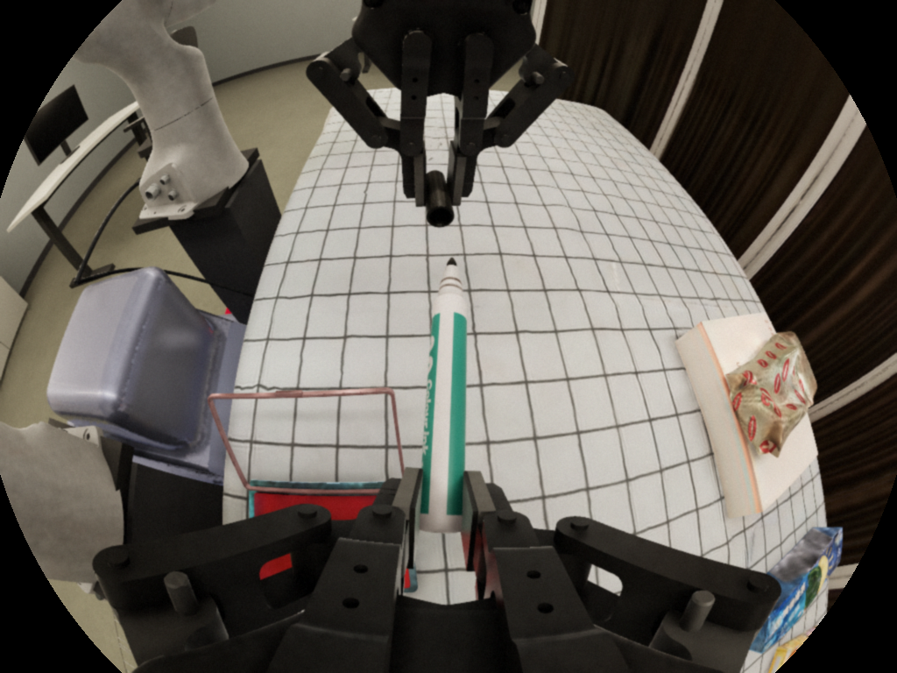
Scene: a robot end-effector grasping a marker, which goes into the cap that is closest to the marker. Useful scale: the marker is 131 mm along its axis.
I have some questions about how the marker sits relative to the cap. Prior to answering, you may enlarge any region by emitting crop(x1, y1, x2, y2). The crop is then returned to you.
crop(400, 180, 520, 300)
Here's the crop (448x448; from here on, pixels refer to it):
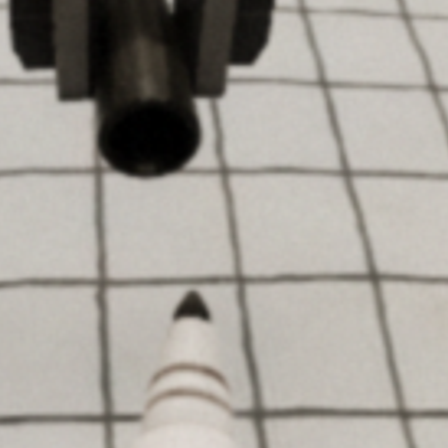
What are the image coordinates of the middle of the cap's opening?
(150, 141)
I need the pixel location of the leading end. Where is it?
(193, 292)
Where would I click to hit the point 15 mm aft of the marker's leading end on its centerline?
(189, 371)
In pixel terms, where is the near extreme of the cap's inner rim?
(144, 109)
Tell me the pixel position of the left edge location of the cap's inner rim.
(108, 148)
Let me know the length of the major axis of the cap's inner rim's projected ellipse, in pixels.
84 px
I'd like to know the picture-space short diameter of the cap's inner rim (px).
64 px
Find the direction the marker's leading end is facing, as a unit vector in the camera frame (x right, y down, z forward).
[0.04, -0.86, 0.51]
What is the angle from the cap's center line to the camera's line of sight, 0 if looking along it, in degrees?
39°
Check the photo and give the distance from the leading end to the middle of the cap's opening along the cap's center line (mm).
26 mm
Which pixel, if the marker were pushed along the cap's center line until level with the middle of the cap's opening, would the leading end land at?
(173, 177)
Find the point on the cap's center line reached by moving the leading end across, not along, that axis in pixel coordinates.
(167, 256)
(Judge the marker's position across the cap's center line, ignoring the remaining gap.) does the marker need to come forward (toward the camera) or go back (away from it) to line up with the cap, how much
forward, 8 mm
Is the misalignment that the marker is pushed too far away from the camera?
Yes
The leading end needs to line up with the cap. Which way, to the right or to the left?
left
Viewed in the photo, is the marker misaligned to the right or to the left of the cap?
Right
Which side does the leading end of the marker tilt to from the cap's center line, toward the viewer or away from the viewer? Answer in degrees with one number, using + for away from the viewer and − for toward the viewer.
+1
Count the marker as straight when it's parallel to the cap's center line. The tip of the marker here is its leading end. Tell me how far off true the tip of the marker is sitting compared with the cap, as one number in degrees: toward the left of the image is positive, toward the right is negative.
-8°
